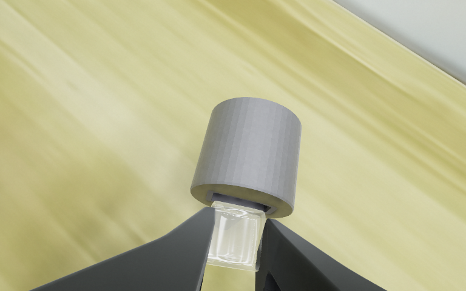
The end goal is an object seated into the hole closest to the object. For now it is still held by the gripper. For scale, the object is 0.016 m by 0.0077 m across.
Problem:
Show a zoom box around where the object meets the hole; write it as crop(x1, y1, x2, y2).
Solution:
crop(180, 161, 310, 291)
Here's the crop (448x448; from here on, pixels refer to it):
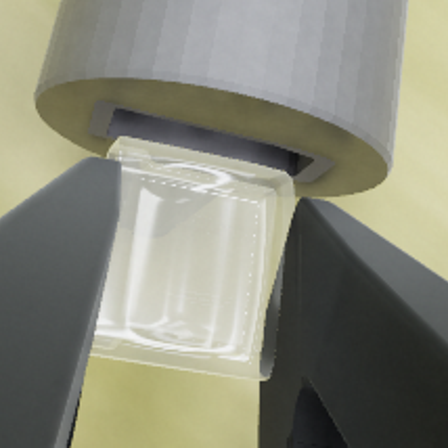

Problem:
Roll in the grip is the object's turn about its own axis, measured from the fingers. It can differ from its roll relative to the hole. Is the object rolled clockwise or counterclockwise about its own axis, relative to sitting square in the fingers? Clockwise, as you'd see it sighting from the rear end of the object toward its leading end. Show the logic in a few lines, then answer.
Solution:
Across its leading end, its midline runs from (113, 141) to (286, 175)
Square in the fingers, that would run from (112, 143) to (288, 173)
So it's rolled about 6° clockwise
Final answer: Clockwise

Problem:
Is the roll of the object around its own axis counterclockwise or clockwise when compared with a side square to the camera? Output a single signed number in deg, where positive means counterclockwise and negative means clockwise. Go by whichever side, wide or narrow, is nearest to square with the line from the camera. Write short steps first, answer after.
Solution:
Across its leading end, its midline runs from (113, 141) to (286, 175)
Square to the camera, that would run from (112, 145) to (290, 171)
So it's rolled about 13° clockwise
Final answer: -13

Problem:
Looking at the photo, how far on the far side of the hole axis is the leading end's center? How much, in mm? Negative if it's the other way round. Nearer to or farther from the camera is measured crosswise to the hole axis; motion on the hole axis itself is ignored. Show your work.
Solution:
Leading end at (201, 158), hole at (208, 145)
Gap along the axis ≈ 1.7 mm
Pushed straight in, it lands at (204, 139)
Its miss has a component of 4.8 px closer to the camera
Scale that way ≈ 3.11 px/mm
Offset = 4.8 / 3.11 = 1.5 mm
Final answer: -1.5

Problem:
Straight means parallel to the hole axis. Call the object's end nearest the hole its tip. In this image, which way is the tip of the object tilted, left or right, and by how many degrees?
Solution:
Left, 3 degrees

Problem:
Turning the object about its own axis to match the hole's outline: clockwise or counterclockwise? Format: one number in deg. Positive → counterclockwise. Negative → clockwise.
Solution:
5

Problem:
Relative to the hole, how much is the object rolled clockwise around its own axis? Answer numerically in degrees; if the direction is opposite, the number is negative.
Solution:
5
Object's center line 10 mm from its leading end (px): (184, 279)
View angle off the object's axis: 77°
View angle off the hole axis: 75°
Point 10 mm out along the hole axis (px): (186, 260)
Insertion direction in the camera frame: [0.19, -0.87, 0.45]
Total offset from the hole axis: 1.6 mm
